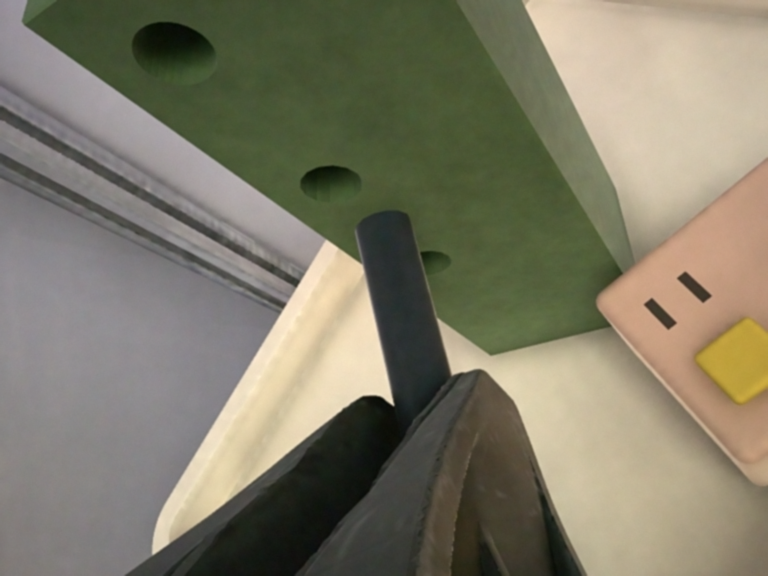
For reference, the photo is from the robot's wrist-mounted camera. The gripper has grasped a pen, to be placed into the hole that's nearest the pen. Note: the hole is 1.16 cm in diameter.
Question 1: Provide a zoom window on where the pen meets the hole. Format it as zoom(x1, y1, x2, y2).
zoom(210, 50, 620, 460)
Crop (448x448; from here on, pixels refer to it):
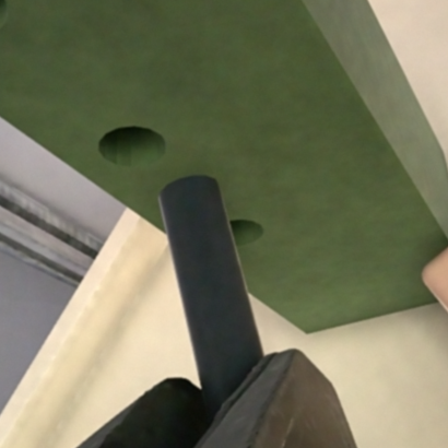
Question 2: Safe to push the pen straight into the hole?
Not yet. Tilt the pen's back end 9.2° left and 2.5° towards the camera, pivoting on its leading end. Move the pen 8.9 mm left and 2.0 mm away from the camera. Then slide it straight in.
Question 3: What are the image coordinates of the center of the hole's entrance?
[132, 147]
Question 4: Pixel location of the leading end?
[188, 191]
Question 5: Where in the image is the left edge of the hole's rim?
[98, 148]
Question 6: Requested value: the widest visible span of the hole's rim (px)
68
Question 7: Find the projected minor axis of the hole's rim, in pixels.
40
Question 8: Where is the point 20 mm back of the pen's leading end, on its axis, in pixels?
[217, 306]
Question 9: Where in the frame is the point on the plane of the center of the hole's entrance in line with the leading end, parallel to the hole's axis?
[185, 138]
